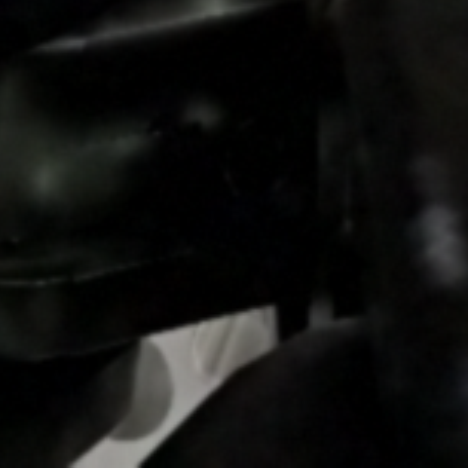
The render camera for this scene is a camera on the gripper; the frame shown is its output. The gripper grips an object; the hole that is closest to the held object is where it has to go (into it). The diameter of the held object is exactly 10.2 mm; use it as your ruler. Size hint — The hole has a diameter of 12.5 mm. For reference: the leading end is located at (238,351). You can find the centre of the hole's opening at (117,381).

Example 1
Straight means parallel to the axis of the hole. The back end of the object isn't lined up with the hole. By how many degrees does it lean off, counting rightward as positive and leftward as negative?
-18°
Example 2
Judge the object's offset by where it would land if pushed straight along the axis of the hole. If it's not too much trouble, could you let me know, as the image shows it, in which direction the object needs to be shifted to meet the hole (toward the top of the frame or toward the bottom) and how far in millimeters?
Toward the bottom of the frame, 3.7 mm
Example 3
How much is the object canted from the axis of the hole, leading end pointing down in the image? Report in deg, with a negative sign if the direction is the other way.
-6
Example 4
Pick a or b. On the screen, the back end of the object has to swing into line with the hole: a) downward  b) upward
b
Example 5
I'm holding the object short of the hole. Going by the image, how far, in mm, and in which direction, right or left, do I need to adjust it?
12.9 mm, left
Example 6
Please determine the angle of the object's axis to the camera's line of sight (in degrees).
13
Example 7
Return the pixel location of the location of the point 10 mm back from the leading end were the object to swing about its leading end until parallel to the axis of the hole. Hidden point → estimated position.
(276,320)
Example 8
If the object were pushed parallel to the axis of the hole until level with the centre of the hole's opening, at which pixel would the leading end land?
(229,358)
